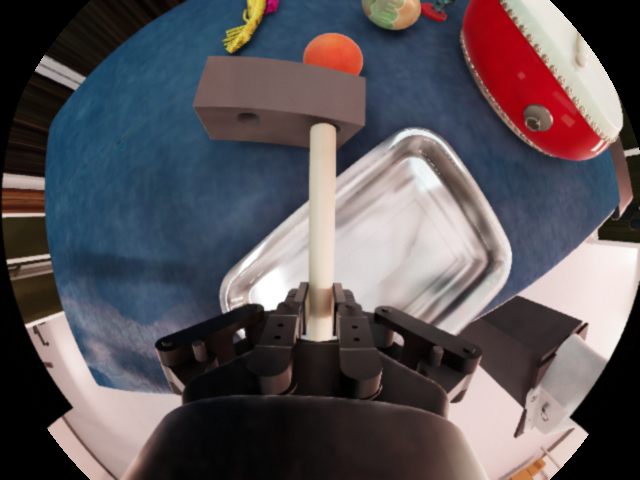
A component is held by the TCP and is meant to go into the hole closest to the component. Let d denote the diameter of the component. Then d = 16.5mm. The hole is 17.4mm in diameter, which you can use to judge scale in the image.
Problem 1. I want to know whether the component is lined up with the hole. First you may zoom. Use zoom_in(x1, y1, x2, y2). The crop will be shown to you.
zoom_in(260, 90, 390, 220)
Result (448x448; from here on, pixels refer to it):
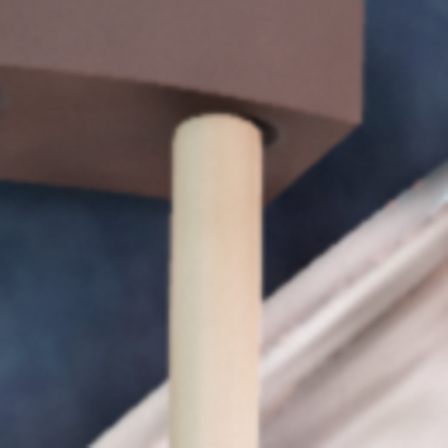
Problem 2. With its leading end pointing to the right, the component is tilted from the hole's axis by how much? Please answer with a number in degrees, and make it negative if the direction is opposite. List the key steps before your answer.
Leading end at (217, 122)
50 mm back along its center line: (214, 381)
If it were straight, that would be at (197, 379)
The difference has a component of 16.6 px to the right
At about 5.52 px/mm, that's 16.6 / 5.52 = 3.0 mm
Its tail end leans asin(3.0 / 50) = 3° that way, so its leading end points to the left
So: -3
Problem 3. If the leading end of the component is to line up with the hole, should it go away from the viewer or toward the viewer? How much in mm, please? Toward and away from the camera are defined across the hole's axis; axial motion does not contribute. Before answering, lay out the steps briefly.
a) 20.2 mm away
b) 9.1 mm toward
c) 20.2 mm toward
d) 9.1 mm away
Leading end at (217, 122), hole at (235, 132)
Gap along the axis ≈ 2.3 mm
Pushed straight in, it lands at (218, 112)
Its miss has a component of 19.2 px toward the viewer
Scale that way ≈ 2.1 px/mm
Offset = 19.2 / 2.1 = 9.1 mm
So: d
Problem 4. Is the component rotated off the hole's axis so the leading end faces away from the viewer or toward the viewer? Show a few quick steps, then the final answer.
If it were straight, the component would be seen about 65° from end-on
It's seen about 70° from end-on
Its tail end leans 70 - 65 = 5° away from the viewer, so its leading end points toward the viewer
So: Toward
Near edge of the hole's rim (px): (237, 114)
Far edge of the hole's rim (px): (233, 149)
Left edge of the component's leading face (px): (178, 122)
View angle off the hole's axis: 65°
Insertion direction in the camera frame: [0.07, -1.00, -0.06]
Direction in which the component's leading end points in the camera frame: [0.01, -0.99, -0.16]
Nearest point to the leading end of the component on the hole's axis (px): (234, 142)
